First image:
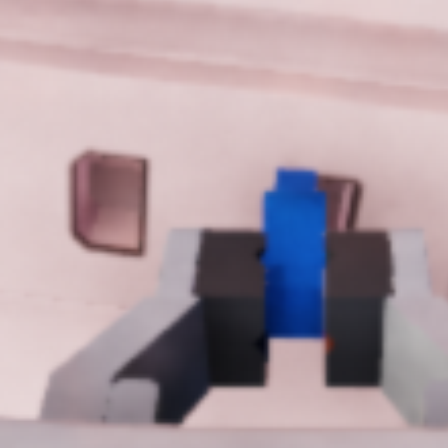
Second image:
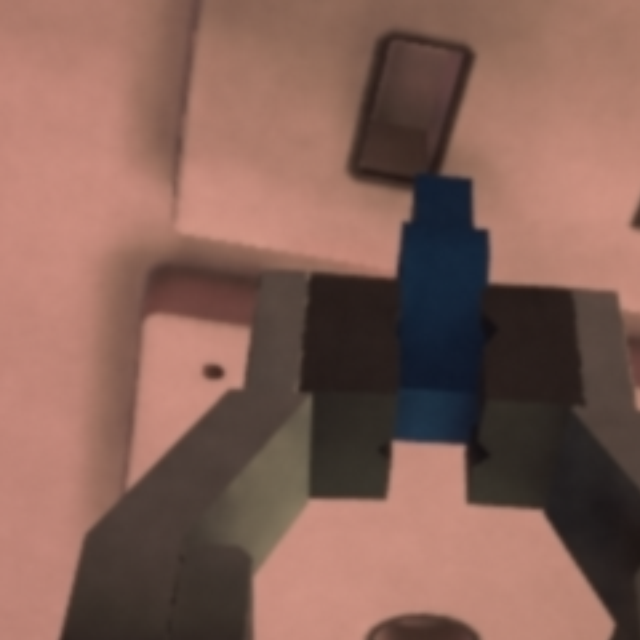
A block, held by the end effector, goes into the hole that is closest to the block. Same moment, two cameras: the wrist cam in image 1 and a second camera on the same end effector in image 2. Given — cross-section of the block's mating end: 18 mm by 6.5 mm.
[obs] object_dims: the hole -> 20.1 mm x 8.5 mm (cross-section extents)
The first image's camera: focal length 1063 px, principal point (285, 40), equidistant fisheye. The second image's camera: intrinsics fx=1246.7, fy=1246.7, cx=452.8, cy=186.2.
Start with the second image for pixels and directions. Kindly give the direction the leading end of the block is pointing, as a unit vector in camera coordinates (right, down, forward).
[-0.01, -0.72, 0.69]

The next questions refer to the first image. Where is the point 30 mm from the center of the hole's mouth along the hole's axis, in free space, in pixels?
(324, 352)

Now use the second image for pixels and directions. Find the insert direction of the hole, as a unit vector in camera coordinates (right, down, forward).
[0.00, -0.66, 0.75]

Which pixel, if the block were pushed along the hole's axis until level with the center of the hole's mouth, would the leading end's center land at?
(437, 180)

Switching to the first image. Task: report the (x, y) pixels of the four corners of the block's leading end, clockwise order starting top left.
(276, 168), (316, 168), (316, 259), (278, 259)

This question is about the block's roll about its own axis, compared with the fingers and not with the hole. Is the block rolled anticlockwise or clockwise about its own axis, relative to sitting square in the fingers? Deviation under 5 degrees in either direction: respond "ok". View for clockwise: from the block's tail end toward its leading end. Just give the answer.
ok

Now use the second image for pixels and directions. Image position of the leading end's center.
(436, 228)

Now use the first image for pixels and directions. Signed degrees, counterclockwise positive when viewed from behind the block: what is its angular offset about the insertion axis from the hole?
+8

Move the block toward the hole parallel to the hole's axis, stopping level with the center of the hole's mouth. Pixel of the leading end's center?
(297, 184)

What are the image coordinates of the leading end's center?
(296, 215)

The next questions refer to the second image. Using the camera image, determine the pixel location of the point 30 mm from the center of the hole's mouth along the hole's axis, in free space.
(402, 307)

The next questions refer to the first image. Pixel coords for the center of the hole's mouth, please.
(321, 228)

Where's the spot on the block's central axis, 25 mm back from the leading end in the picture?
(293, 312)

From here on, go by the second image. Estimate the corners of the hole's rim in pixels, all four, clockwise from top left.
(390, 39), (466, 53), (427, 185), (357, 173)

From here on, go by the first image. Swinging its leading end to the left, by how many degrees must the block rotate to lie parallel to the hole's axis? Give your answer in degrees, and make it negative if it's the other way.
1

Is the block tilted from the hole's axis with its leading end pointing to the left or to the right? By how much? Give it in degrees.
right, 1 degree

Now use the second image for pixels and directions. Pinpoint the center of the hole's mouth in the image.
(409, 116)

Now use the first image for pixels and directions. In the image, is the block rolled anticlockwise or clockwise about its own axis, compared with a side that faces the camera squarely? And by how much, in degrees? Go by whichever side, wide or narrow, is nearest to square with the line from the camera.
anticlockwise, 2 degrees

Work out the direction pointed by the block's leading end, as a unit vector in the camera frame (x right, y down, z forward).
[0.03, -0.41, 0.91]

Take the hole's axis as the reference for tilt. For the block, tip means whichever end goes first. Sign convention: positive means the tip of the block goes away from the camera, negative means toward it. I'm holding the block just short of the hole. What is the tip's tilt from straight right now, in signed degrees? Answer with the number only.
5

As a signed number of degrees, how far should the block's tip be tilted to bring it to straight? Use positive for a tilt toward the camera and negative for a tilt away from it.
+5°

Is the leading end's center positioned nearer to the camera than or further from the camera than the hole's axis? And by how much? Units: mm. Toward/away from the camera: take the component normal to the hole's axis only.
nearer, 10 mm

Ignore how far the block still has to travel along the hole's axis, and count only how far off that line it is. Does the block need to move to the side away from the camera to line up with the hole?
Yes

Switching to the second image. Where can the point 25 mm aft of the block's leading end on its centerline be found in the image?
(436, 411)
